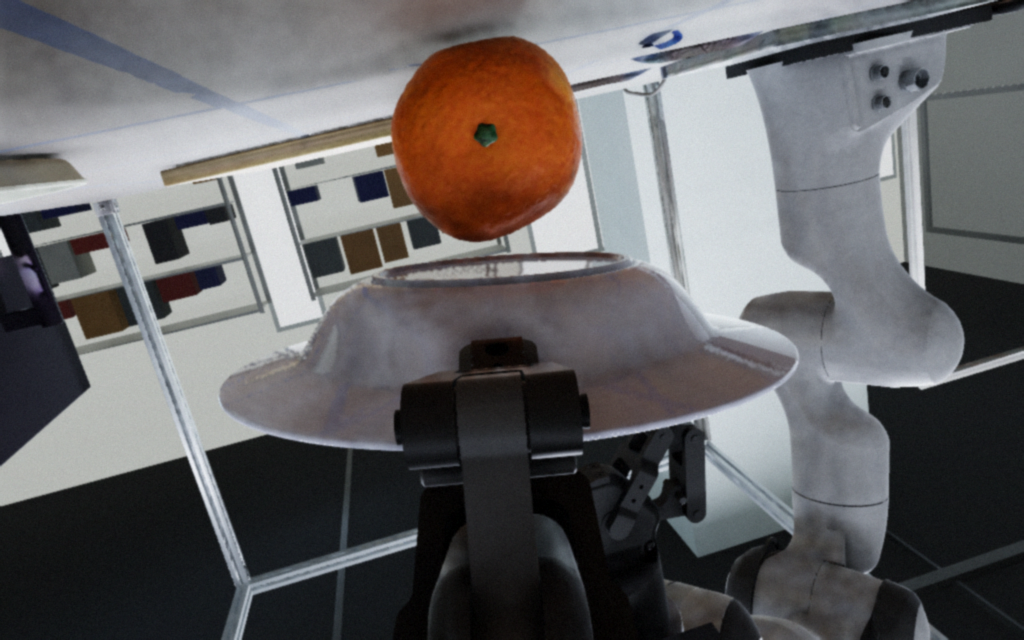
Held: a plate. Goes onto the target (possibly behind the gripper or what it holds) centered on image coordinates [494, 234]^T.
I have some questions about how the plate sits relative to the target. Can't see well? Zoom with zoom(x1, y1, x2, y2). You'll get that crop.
zoom(290, 110, 660, 480)
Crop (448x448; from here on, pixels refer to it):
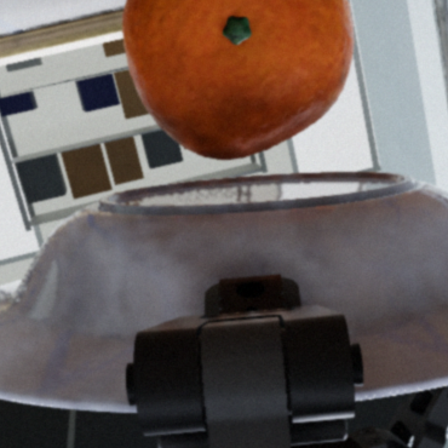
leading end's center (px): x=256, y=186
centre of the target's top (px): x=248, y=150
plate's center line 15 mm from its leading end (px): x=259, y=231
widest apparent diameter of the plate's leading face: 317 px
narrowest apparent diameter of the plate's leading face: 28 px
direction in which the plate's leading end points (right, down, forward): [-0.07, -0.98, -0.17]
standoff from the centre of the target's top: 11.6 mm
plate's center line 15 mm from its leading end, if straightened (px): x=265, y=229
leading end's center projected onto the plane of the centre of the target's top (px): x=249, y=152

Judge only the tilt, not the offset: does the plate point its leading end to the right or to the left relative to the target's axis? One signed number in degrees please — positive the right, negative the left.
8

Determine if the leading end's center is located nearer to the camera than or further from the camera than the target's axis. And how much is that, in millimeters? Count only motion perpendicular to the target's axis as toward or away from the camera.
Hard to tell from this view: probably between 12.0 mm nearer and 1.0 mm further. I'd look again from closer, or from another side.

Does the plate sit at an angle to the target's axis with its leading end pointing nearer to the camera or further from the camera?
further

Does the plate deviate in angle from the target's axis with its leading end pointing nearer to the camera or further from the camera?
further
